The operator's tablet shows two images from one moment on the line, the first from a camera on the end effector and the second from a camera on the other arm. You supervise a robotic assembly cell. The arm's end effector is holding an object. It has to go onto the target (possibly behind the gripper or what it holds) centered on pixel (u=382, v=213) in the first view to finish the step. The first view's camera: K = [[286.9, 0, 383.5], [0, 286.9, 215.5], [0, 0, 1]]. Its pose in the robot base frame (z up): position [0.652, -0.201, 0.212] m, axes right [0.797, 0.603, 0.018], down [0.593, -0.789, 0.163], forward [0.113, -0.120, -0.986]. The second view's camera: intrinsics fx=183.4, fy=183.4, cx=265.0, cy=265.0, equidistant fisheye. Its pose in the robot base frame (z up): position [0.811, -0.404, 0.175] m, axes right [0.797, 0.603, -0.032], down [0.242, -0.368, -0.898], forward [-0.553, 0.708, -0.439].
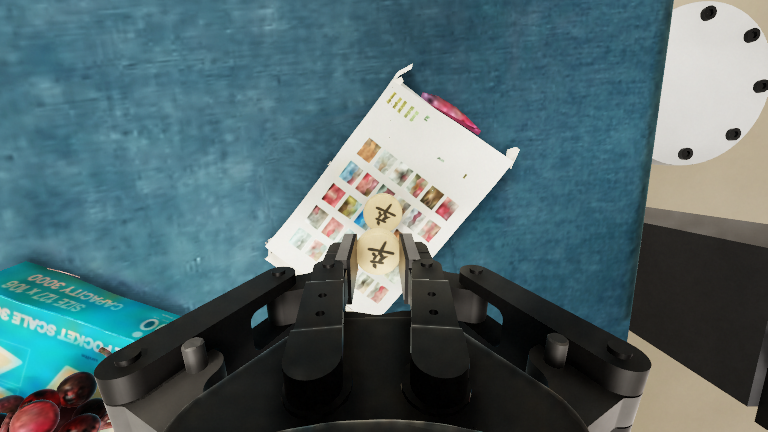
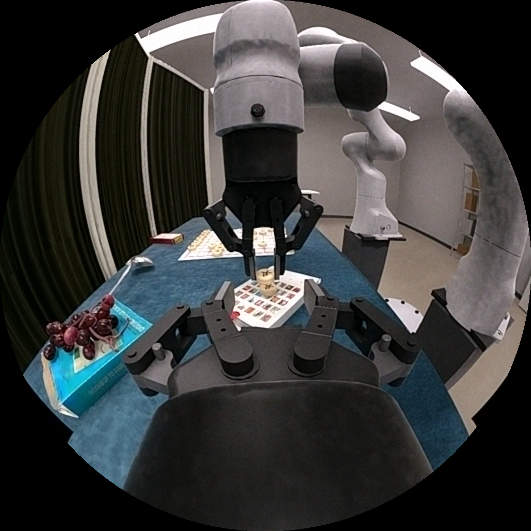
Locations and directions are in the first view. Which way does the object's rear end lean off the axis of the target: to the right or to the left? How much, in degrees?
0°
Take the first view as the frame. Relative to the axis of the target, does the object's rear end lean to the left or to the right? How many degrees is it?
0°
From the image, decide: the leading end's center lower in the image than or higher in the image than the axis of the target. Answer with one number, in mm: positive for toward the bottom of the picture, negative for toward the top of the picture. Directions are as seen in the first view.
+16.7
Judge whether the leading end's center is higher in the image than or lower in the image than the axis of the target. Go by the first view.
lower
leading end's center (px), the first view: (378, 248)
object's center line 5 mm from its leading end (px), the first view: (378, 251)
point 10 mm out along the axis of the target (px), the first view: (383, 216)
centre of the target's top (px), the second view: (268, 286)
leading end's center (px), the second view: (265, 279)
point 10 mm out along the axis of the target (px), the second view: (267, 280)
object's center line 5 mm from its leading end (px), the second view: (265, 276)
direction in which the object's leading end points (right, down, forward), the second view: [0.03, 0.86, 0.51]
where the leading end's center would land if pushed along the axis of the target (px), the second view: (266, 292)
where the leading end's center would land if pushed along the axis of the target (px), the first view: (378, 239)
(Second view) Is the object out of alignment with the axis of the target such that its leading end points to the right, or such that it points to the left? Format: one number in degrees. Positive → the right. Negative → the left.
0
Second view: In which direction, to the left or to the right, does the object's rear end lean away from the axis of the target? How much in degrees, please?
0°
